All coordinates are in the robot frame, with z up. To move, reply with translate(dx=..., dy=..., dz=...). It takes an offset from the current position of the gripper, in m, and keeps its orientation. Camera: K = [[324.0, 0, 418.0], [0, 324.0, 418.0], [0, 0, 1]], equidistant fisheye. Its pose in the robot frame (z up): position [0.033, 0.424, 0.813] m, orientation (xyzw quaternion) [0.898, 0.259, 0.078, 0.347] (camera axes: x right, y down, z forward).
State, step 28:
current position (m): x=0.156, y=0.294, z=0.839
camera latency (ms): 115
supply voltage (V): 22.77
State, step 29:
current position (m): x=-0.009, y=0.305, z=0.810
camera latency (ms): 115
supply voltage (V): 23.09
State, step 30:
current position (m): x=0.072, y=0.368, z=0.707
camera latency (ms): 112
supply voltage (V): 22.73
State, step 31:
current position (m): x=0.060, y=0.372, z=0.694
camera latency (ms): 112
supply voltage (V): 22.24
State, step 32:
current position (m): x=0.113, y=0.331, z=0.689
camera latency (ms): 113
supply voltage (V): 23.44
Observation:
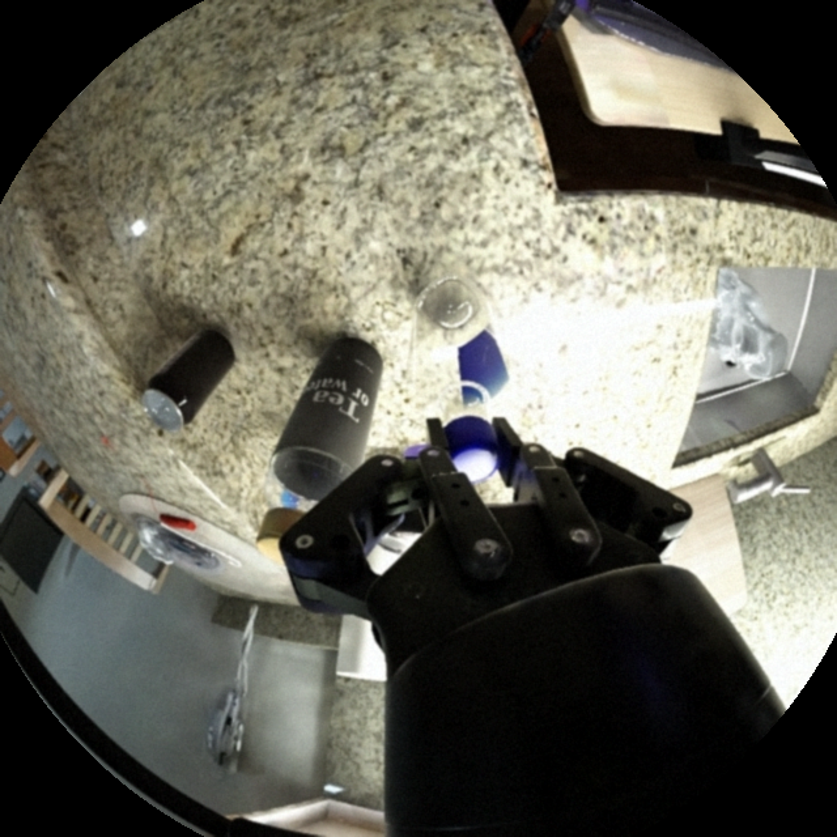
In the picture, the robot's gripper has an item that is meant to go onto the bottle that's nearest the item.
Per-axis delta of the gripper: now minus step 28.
x=-0.043, y=0.037, z=-0.150

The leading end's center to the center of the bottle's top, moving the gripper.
translate(dx=0.002, dy=-0.002, dz=-0.011)

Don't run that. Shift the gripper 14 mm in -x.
translate(dx=-0.014, dy=0.000, dz=0.000)
